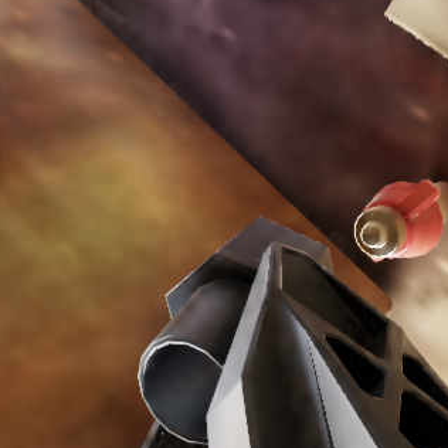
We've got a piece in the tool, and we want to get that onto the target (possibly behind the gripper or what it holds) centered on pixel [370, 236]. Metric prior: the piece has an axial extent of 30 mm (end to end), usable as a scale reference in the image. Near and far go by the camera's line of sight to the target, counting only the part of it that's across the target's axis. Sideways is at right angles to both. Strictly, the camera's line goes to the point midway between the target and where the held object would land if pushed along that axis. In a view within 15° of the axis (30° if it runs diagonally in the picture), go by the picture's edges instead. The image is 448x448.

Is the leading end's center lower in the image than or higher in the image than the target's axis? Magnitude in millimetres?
Lower, 0.2 mm
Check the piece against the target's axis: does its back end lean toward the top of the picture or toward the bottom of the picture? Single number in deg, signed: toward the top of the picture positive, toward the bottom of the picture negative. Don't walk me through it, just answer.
-13
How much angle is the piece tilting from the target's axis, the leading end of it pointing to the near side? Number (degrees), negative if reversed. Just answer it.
-5
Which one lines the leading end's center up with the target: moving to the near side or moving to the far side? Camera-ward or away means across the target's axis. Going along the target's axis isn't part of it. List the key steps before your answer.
Leading end at (276, 285), target at (370, 236)
Gap along the axis ≈ 31.8 mm
Pushed straight on, it lands at (355, 245)
Its miss has a component of 16.7 px to the far side
Scale that way ≈ 4.15 px/mm
Offset = 16.7 / 4.15 = 4.0 mm
Final answer: Near side
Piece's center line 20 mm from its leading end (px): (223, 348)
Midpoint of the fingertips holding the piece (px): (216, 304)
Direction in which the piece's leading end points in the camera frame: [0.37, -0.19, 0.91]
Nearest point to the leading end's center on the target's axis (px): (293, 275)
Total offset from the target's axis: 4.0 mm
